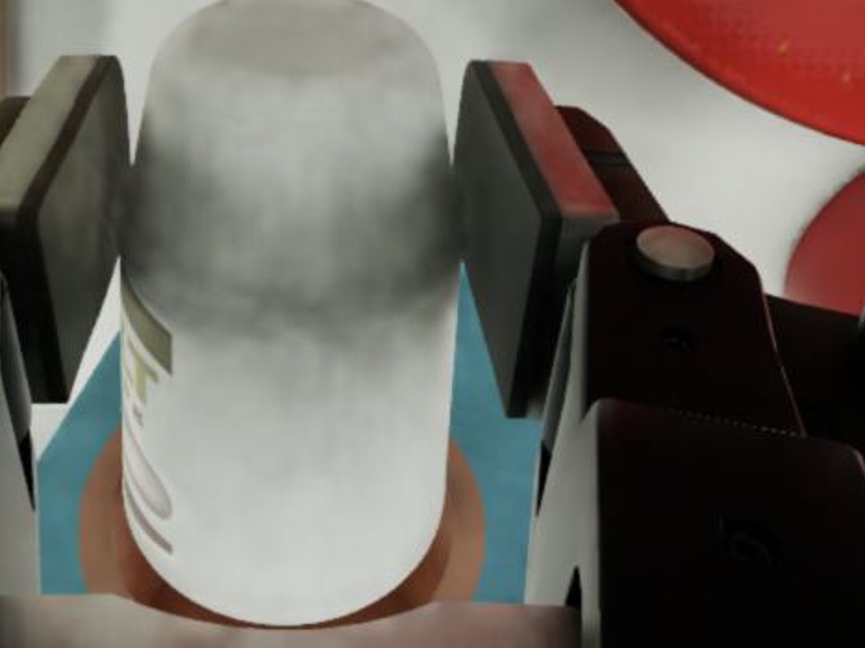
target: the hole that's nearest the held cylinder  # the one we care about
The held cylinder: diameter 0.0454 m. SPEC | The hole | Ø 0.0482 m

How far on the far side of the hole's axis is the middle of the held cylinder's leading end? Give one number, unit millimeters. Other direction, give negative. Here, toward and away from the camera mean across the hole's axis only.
3.3
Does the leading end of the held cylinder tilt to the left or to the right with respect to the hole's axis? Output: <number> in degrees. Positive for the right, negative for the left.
0
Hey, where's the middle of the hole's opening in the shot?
(282, 503)
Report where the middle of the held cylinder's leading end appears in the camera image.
(284, 474)
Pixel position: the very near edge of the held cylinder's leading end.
(281, 627)
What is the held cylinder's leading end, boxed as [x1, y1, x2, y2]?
[124, 359, 442, 627]
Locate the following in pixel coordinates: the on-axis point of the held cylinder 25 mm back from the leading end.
(287, 352)
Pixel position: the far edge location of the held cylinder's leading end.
(286, 358)
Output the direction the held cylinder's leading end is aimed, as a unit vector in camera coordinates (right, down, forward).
[-0.02, 0.80, 0.60]
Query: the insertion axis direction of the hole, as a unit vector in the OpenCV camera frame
[-0.02, 0.81, 0.59]
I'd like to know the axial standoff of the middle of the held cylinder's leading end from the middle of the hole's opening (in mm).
2.2
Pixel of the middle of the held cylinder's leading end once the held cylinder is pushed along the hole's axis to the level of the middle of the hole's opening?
(284, 484)
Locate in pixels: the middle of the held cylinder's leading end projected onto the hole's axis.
(282, 494)
